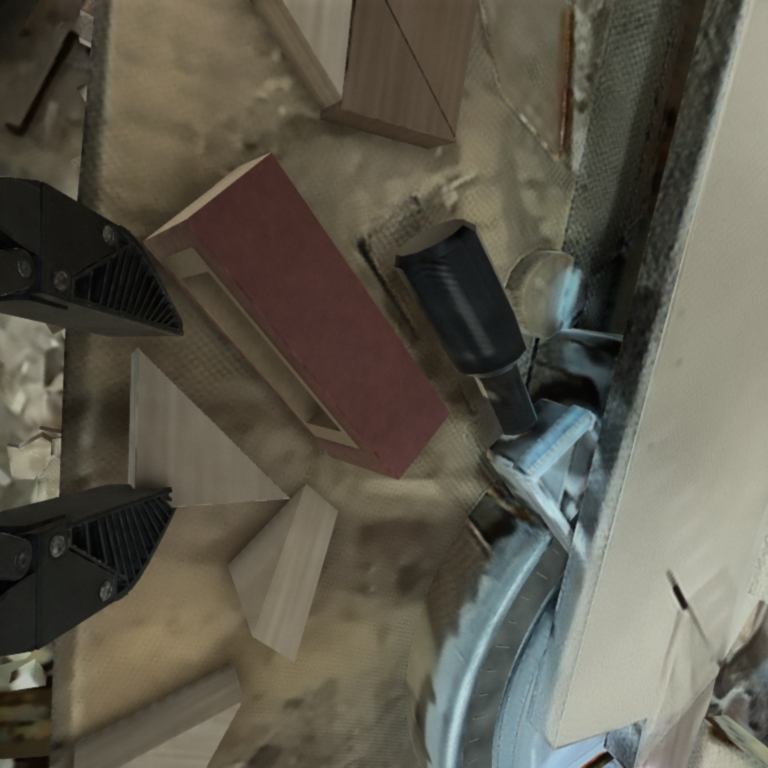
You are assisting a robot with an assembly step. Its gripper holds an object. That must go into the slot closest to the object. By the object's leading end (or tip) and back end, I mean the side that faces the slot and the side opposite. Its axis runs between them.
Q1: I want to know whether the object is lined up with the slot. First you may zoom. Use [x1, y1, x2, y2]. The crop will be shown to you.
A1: [100, 160, 440, 500]
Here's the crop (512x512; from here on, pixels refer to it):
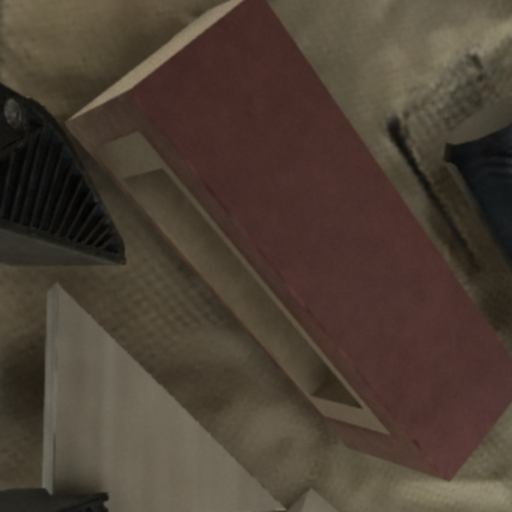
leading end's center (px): (167, 401)
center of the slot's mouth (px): (246, 297)
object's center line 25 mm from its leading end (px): (83, 483)
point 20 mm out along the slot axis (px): (187, 356)
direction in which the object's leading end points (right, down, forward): [0.62, -0.69, 0.38]
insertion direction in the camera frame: [0.60, -0.70, 0.39]
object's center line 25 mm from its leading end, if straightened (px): (85, 484)
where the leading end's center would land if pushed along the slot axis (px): (256, 312)
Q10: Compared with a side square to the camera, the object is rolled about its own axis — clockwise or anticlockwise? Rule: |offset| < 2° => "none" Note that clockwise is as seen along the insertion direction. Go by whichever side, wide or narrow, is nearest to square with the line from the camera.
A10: clockwise
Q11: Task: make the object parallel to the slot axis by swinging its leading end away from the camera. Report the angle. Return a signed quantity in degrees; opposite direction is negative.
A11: 1
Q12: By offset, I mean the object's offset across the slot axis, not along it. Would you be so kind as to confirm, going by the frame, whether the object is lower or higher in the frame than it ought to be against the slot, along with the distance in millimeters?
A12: Lower, 4.1 mm
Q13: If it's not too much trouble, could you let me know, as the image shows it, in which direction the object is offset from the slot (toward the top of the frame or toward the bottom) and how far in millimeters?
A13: Toward the bottom of the frame, 4.1 mm
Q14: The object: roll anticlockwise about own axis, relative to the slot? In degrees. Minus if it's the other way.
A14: 10
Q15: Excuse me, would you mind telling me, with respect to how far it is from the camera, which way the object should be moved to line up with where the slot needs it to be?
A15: Nearer the camera
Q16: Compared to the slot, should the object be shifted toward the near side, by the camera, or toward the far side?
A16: Toward the near side, 3.7 mm.
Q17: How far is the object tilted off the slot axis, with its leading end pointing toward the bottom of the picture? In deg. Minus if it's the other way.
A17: 1
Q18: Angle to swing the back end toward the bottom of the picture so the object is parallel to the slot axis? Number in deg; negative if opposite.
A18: 1
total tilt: 1°
